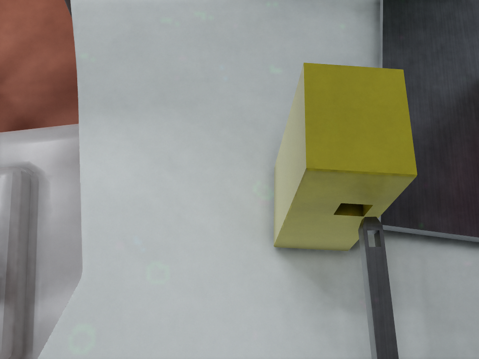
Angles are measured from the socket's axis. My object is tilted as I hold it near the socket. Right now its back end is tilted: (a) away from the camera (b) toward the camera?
a
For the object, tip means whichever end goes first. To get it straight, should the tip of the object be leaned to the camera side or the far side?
Lean it 7° to the far side.
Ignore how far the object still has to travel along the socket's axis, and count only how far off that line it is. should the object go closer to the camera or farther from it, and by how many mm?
farther from the camera, 5 mm
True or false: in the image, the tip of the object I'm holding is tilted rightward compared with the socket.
False
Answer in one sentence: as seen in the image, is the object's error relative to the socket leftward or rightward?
Its error is rightward.
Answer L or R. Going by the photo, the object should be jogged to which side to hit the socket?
L
